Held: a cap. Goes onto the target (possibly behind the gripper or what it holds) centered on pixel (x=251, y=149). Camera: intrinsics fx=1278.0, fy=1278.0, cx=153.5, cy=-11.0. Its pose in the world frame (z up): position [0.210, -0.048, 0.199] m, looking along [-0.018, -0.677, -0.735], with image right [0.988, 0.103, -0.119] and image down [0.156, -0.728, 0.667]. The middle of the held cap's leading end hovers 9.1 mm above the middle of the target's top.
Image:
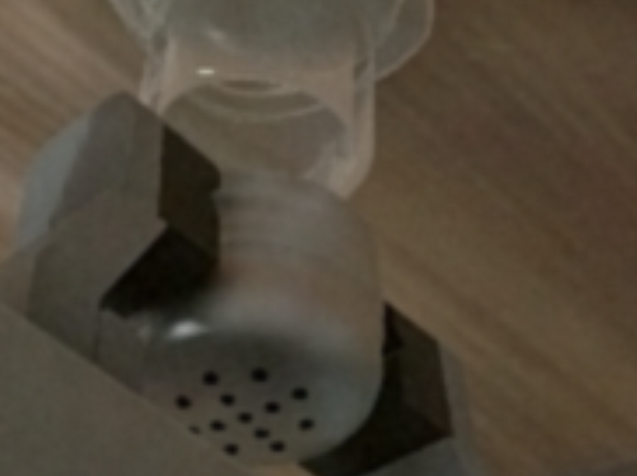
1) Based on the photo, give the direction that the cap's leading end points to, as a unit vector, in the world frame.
[-0.04, -0.10, -0.99]
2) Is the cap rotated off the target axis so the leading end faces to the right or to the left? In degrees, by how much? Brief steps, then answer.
Leading end at [246, 262]
20 mm back along its center line: [245, 398]
If it were straight, that would be at [235, 407]
The difference has a component of 9.1 px to the right
At about 8.88 px/mm, that's 9.1 / 8.88 = 1.0 mm
Its rear end leans asin(1.0 / 20) = 3° that way, so its leading end points to the left
So: Left, 3°
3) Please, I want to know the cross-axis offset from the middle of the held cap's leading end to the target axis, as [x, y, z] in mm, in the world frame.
[-1.6, 10.9, 0.0]
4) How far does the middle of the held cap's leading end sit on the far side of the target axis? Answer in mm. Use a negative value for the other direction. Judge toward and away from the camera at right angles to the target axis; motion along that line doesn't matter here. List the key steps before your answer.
Leading end at [246, 262], target at [251, 149]
Gap along the axis ≈ 9.1 mm
Pushed straight on, it lands at [251, 205]
Its miss has a component of 55.5 px further from the camera
Scale that way ≈ 5.05 px/mm
Offset = 55.5 / 5.05 = 11.0 mm
So: +11.0
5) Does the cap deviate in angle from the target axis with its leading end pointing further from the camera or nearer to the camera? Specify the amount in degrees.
Further, 6°
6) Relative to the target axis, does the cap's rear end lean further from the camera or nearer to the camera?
Nearer
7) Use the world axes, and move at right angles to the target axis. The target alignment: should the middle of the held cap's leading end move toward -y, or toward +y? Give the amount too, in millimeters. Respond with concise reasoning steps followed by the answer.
Move to the right ≈ -0.5 mm, along [0.99, 0.10, 0.00]
Move further from the camera ≈ -11.0 mm, along [0.10, -0.99, 0.00]
y: -0.5 × 0.1 + -11.0 × -0.99 = 10.8 mm
So: +y, 10.8 mm
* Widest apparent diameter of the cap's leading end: 262 px
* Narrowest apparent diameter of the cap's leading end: 176 px
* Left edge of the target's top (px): [131, 138]
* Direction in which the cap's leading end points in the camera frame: [0.07, -0.60, 0.80]
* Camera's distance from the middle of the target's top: 16.1 cm
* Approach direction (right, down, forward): [0.12, -0.67, 0.74]
